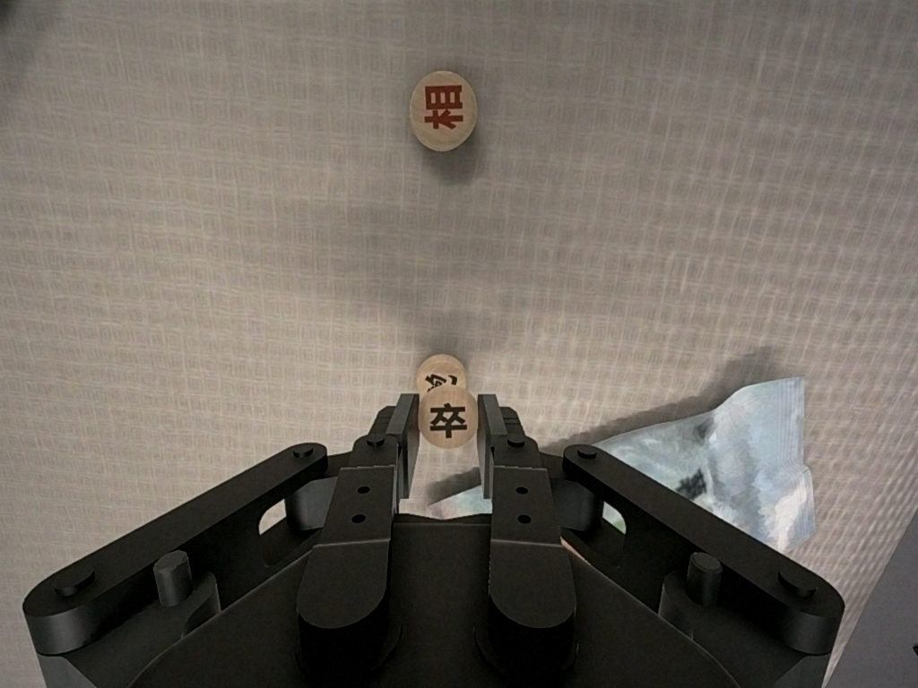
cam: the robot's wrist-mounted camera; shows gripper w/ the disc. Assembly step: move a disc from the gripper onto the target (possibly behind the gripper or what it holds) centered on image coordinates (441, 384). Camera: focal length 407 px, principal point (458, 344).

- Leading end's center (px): (448, 411)
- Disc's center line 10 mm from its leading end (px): (448, 420)
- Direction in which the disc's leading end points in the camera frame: [-0.01, -0.15, 0.99]
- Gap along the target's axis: 0.0305 m
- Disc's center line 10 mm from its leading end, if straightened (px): (448, 424)
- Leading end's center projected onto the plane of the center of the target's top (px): (448, 379)
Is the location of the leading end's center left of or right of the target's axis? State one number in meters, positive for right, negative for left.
0.0033
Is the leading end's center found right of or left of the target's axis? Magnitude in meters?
Right, 0.0033 m
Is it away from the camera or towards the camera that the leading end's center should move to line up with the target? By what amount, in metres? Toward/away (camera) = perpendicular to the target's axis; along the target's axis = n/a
Away, 0.0025 m
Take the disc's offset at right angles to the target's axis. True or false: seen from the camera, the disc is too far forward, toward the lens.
True
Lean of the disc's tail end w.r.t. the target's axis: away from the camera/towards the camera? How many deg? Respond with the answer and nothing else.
Towards, 11.1 deg
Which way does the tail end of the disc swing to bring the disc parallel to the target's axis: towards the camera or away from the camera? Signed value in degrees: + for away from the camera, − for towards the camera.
11.1
